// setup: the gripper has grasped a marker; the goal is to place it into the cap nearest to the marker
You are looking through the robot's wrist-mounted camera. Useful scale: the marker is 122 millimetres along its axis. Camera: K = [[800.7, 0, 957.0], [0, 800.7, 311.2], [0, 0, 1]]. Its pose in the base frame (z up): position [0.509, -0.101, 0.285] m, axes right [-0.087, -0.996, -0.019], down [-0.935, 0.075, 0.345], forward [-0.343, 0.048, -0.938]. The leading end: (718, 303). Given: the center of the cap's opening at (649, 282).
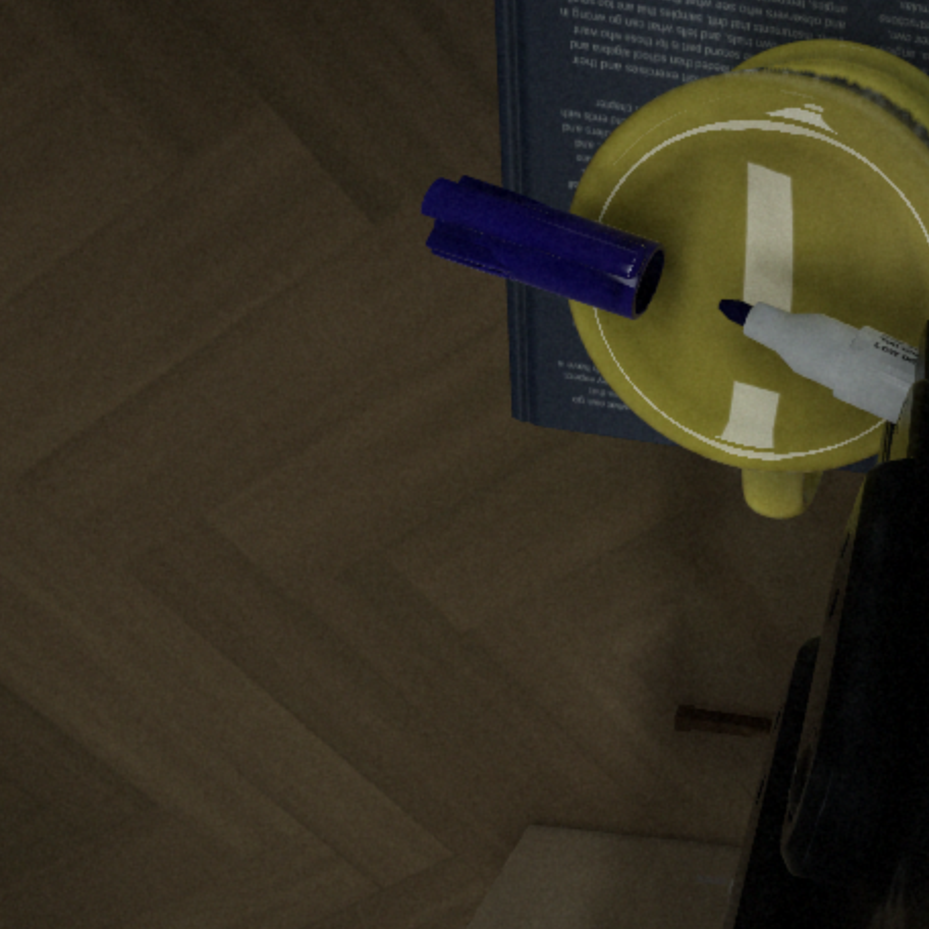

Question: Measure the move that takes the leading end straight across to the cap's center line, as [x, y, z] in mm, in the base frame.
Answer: [0.3, -0.2, 1.6]
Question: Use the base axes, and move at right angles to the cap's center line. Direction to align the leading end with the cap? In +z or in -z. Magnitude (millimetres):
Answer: +z, 2 mm
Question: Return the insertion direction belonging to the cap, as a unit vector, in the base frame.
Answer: [0.43, 0.90, 0.02]
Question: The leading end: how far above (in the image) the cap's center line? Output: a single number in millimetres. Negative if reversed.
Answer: 0
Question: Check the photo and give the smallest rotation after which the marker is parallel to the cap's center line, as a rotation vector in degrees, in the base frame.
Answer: [11, -5, 0]
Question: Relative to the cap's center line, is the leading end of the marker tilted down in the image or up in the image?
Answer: Up
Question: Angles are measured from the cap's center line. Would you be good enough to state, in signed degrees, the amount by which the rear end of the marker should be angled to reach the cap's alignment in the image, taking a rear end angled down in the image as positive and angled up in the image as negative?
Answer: -5°
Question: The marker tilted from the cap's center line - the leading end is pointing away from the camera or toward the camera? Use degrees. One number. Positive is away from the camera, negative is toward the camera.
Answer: 11
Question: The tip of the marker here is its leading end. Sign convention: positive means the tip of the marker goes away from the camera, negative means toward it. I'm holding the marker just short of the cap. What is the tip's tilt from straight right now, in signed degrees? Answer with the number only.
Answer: 11
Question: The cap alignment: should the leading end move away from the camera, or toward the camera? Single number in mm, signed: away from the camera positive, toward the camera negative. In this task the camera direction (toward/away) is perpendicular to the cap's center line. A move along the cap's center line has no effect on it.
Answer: -2
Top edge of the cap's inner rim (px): (661, 249)
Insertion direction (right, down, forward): [-0.94, -0.32, -0.12]
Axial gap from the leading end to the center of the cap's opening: 13 mm
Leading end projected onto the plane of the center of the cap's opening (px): (652, 281)
